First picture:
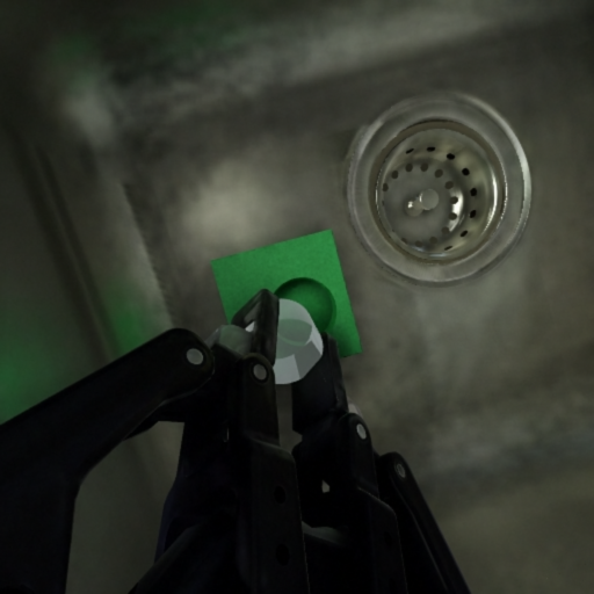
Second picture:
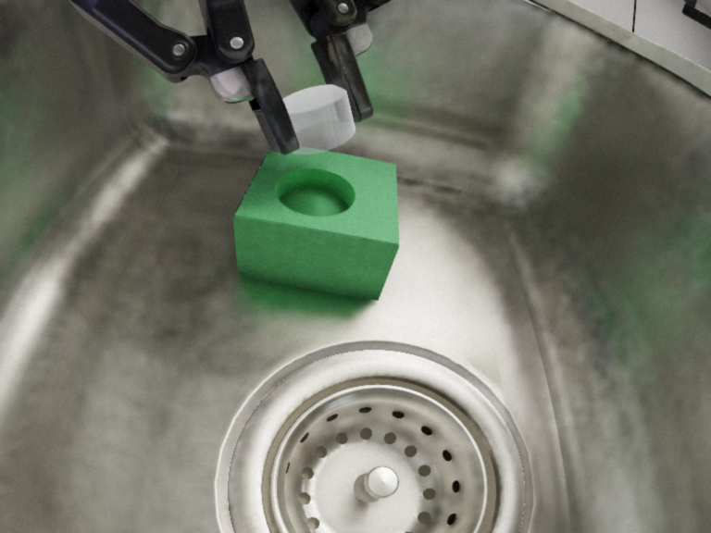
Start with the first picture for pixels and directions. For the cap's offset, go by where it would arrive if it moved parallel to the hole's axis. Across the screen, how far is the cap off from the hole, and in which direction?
12.2 mm to the left
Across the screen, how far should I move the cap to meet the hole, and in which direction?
12.2 mm to the right
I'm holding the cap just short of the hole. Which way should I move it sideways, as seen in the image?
Right.
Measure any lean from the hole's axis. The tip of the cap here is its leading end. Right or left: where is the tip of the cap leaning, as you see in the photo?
left
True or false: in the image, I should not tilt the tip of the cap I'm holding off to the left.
True
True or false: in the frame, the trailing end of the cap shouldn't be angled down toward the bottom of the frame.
True
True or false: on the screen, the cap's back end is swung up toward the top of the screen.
False
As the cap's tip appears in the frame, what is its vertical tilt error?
Tip tilted up
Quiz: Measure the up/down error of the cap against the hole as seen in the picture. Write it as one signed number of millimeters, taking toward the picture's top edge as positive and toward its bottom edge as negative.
-5.6 mm
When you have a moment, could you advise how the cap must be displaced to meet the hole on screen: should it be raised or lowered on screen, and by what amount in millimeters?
Raised, 5.6 mm
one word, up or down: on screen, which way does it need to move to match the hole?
up
